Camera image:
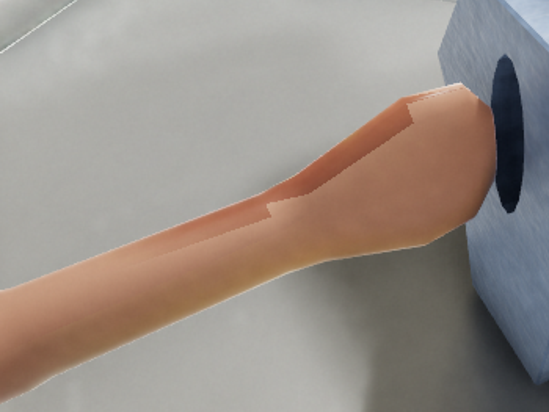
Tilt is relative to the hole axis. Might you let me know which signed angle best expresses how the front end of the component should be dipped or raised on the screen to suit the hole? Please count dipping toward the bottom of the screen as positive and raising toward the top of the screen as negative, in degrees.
+4°
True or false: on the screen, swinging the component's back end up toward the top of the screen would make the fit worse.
False
